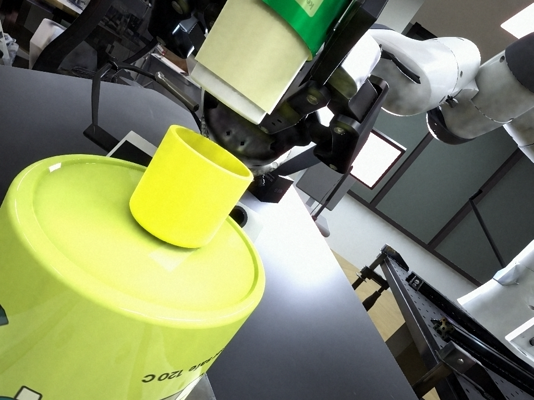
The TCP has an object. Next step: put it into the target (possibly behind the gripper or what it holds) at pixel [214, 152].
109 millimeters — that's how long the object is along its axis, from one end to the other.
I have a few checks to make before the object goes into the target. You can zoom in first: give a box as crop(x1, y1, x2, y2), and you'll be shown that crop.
crop(110, 0, 350, 240)
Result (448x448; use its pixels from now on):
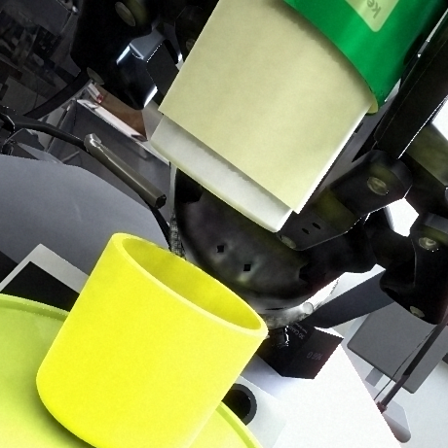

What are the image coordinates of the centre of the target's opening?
x=195, y=283

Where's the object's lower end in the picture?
x=215, y=190

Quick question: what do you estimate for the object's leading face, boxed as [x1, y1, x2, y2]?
[148, 143, 275, 234]

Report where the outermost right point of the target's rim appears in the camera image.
x=261, y=325

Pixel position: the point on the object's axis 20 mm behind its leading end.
x=283, y=80

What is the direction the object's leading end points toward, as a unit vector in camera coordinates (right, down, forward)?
[-0.57, 0.78, 0.24]

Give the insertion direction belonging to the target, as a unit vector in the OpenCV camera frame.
[-0.56, 0.79, 0.24]

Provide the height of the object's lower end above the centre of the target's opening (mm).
15.1

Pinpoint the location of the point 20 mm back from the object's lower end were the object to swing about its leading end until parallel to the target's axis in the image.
x=281, y=80

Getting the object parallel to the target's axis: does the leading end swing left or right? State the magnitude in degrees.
1 degree right

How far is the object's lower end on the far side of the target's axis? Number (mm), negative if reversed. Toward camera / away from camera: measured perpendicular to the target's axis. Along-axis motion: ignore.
0.7
